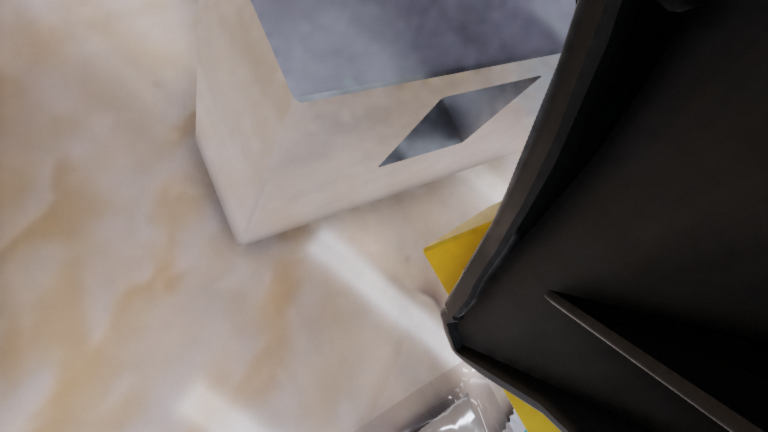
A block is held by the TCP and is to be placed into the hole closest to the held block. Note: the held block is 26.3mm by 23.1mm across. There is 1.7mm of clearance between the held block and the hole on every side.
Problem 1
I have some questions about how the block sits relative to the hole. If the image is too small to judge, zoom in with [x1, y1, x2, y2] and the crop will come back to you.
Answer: [310, 0, 670, 360]
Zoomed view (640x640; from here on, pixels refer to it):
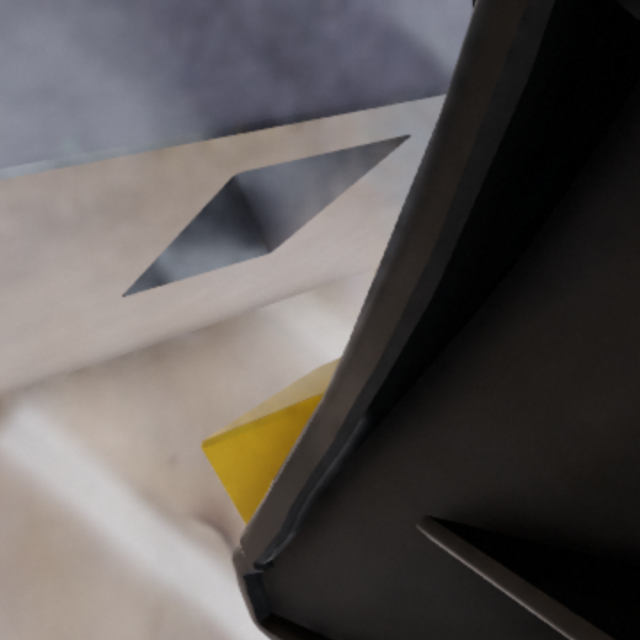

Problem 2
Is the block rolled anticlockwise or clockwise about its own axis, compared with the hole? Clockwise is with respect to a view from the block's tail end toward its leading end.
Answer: Anticlockwise

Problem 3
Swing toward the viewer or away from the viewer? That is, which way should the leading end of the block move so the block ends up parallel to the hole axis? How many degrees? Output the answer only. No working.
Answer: Away, 7 degrees

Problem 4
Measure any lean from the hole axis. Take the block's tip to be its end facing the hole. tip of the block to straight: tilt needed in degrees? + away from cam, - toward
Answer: +7°

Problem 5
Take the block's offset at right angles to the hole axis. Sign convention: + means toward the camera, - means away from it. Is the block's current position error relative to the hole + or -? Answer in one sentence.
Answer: The error is -.

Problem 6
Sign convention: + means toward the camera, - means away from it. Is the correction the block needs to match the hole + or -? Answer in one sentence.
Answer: The correction is +.
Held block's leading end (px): (316, 378)
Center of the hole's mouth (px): (256, 221)
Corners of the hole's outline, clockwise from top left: (235, 173), (414, 133), (270, 253), (119, 298)
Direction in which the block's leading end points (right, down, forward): [-0.50, -0.86, 0.03]
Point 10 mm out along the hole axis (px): (292, 294)
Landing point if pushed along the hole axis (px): (244, 231)
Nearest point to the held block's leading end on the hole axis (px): (330, 371)
